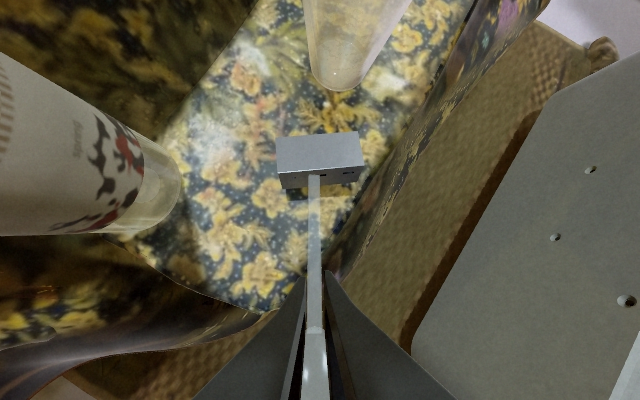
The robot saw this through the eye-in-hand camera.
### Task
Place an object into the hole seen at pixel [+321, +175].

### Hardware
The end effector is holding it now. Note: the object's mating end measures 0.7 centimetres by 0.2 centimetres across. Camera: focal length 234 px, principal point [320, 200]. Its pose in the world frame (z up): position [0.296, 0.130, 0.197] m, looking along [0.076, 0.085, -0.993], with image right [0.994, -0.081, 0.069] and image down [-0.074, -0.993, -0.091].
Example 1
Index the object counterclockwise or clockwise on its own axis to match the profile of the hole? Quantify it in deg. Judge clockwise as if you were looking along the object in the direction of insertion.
Unclear from this view: probably between 11° clockwise and 30° counterclockwise. I'd look again from closer, or from another side.
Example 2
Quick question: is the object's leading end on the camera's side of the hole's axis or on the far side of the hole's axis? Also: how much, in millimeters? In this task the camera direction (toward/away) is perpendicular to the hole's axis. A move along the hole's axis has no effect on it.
camera's side, 7.7 mm
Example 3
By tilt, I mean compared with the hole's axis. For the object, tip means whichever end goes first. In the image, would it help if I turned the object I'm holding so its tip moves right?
No
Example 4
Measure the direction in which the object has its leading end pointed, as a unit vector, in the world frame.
[0.08, 0.91, -0.40]
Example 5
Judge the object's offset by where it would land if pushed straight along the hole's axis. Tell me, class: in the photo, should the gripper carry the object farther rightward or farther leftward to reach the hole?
It should carry it farther rightward.
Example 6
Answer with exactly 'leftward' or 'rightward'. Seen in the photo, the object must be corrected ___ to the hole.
rightward
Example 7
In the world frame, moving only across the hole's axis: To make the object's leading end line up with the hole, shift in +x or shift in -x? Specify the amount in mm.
+x, 5.2 mm
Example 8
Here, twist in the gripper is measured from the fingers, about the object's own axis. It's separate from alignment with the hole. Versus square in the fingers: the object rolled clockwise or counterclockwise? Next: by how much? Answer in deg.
Hard to tell from this view: probably between 13° clockwise and 28° counterclockwise. A closer look or another angle would help.
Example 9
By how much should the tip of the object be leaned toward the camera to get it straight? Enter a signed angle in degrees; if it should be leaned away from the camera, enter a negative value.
9°
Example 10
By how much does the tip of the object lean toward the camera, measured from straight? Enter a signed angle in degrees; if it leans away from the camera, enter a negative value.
-9°
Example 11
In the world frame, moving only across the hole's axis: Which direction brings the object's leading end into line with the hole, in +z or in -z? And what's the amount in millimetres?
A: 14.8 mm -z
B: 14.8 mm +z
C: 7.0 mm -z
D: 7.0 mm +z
C
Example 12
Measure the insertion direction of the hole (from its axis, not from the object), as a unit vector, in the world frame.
[-0.03, 0.97, -0.26]
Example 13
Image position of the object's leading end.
[314, 175]
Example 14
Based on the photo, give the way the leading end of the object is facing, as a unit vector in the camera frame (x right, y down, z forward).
[-0.02, -0.88, 0.48]
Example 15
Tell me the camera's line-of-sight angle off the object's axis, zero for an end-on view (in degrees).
55°
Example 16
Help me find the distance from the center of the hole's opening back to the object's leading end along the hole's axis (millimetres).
2.9 mm
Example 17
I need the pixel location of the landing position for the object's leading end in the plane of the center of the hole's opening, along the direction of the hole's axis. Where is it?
[313, 171]
